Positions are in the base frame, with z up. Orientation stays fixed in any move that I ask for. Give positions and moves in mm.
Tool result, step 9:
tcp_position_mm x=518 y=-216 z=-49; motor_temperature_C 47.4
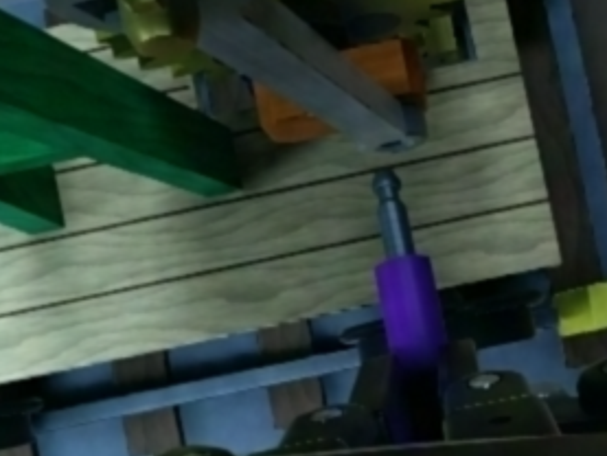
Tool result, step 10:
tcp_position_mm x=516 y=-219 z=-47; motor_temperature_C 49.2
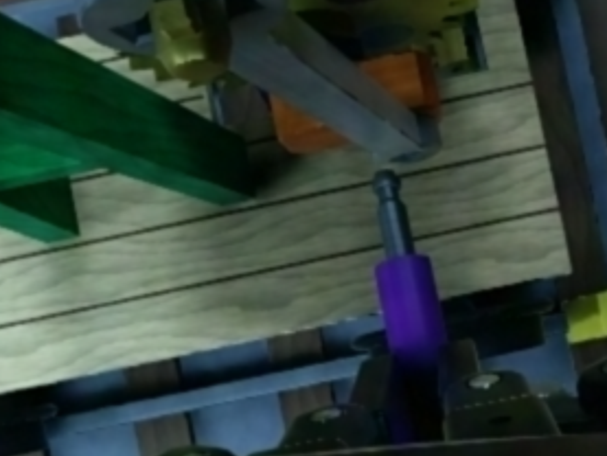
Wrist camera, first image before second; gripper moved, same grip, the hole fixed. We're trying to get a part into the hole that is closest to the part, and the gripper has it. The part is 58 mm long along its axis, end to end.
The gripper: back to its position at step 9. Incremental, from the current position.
x=2 y=3 z=-2

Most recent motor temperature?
49.2 C
